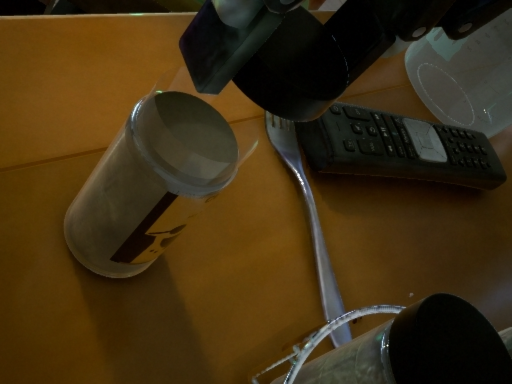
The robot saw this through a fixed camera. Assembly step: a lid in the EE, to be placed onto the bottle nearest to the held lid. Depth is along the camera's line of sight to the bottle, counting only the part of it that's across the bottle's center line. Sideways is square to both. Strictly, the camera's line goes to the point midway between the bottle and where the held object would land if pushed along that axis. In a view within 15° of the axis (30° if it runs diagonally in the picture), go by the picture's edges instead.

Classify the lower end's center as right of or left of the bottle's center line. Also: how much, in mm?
Right, 6.6 mm
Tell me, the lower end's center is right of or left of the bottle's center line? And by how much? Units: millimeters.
Right, 6.6 mm
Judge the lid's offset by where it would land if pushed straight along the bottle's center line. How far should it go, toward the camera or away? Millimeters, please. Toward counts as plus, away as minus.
+15.9 mm
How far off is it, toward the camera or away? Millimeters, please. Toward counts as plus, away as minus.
-15.9 mm
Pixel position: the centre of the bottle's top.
(192, 133)
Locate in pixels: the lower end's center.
(273, 66)
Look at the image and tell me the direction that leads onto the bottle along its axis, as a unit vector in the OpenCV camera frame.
[-0.54, 0.51, 0.67]
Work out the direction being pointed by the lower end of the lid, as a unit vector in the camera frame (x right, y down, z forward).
[-0.54, 0.50, 0.68]
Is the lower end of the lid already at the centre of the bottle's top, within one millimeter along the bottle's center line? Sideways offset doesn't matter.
No
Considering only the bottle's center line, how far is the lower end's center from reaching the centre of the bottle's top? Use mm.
32.0 mm
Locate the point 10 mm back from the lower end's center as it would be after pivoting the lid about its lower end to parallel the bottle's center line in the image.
(290, 46)
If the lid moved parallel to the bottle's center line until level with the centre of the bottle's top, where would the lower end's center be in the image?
(225, 123)
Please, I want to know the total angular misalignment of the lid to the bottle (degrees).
1 degree
